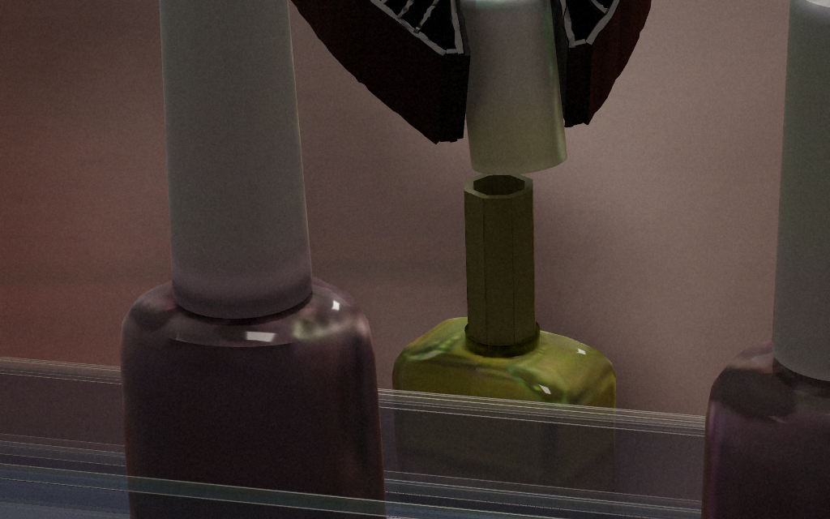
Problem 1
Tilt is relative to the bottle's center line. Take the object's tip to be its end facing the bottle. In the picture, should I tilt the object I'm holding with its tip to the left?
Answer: Yes
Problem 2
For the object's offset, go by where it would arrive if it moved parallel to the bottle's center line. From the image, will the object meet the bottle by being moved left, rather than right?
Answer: Yes
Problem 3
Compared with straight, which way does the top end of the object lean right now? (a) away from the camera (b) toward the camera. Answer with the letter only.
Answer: a
